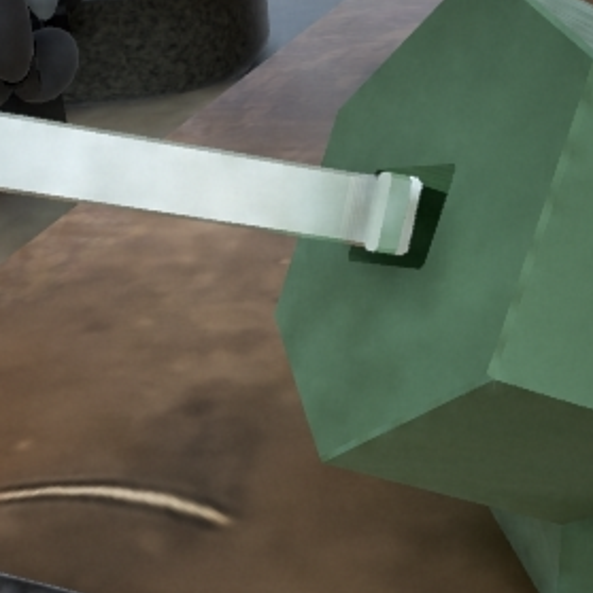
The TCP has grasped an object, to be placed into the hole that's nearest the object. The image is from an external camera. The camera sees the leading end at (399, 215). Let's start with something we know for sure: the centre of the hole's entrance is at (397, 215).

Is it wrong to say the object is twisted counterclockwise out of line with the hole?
Yes

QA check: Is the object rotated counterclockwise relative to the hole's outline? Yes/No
No

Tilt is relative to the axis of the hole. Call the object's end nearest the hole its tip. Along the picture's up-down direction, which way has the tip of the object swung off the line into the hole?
Upward

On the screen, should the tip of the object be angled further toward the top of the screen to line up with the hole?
No

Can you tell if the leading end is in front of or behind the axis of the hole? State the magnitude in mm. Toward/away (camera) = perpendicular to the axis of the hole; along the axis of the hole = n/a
9.1 mm in front

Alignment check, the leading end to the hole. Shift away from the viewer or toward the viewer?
away
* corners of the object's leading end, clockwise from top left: (382, 177), (434, 180), (418, 257), (368, 247)
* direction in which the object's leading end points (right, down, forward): [0.96, 0.10, 0.24]
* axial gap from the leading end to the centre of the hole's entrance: 4.6 mm
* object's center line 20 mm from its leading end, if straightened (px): (244, 162)
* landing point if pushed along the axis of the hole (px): (433, 227)
